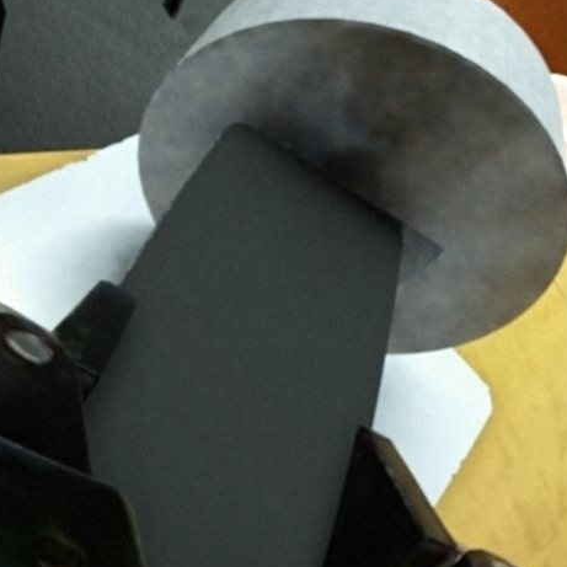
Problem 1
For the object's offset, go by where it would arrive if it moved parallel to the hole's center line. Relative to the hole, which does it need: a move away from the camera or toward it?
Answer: away
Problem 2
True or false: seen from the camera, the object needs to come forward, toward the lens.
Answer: False
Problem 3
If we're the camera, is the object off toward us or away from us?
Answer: toward us
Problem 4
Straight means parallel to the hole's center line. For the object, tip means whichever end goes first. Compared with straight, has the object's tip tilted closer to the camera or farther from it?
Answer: Farther from the camera.
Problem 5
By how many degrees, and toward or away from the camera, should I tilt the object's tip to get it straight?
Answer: 6.6 degrees, toward the camera.
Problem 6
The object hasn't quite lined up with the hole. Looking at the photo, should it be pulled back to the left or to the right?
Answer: It should be pulled back to the right.
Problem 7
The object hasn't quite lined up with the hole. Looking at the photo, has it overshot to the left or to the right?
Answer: It has overshot to the left.
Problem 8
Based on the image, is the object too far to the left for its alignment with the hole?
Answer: Yes
